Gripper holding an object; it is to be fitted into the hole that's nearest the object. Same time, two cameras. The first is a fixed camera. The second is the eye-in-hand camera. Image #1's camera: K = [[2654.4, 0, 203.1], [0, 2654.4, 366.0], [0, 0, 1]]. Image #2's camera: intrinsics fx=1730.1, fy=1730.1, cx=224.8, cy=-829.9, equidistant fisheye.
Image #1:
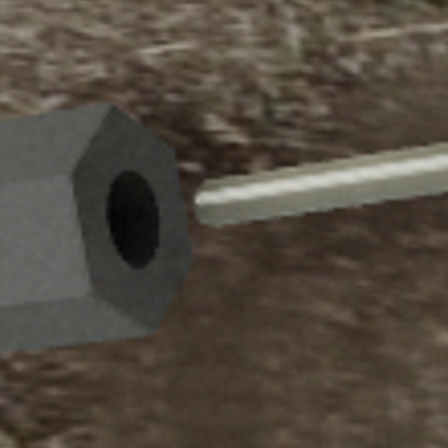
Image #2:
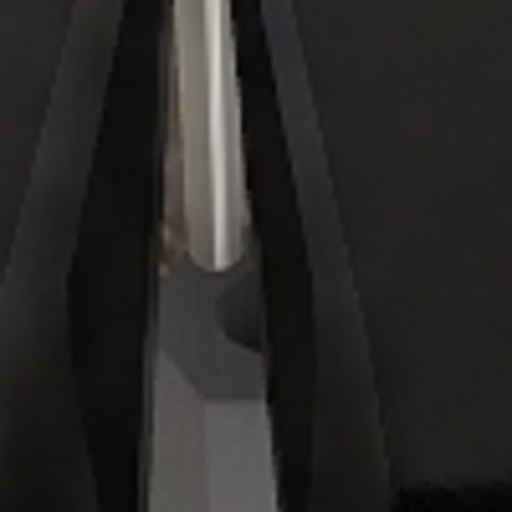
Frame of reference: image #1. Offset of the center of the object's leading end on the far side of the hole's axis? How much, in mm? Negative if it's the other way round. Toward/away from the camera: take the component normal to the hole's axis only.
5.5
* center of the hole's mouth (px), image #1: (134, 218)
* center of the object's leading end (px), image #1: (201, 204)
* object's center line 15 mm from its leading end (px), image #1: (335, 184)
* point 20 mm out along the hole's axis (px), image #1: (311, 193)
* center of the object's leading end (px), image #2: (216, 255)
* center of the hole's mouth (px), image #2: (273, 310)
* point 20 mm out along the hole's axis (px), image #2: (275, 162)
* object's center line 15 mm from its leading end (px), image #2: (211, 142)
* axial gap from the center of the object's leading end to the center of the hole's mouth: 4.7 mm
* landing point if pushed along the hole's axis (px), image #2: (216, 287)
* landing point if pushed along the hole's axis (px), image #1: (161, 210)
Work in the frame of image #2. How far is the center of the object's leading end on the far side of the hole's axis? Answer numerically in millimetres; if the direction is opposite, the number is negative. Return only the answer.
2.6
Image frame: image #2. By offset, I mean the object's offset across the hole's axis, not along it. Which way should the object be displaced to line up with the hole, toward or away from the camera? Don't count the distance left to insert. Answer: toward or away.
toward
